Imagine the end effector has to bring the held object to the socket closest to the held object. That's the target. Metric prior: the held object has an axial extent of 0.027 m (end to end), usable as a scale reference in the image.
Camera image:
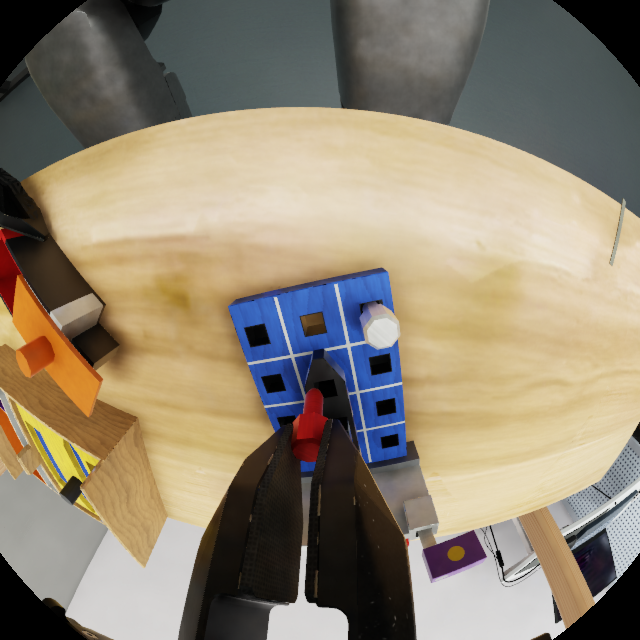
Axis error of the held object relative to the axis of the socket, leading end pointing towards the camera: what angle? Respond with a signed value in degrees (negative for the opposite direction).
6

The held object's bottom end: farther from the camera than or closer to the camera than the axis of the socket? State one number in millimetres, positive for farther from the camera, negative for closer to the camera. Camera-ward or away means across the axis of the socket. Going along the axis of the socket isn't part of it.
-0.5
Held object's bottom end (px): (314, 392)
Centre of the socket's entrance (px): (325, 389)
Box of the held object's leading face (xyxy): [307, 386, 321, 397]
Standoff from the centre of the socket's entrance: 2.9 mm
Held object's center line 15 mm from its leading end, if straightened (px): (312, 419)
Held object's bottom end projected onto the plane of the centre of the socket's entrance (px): (314, 387)
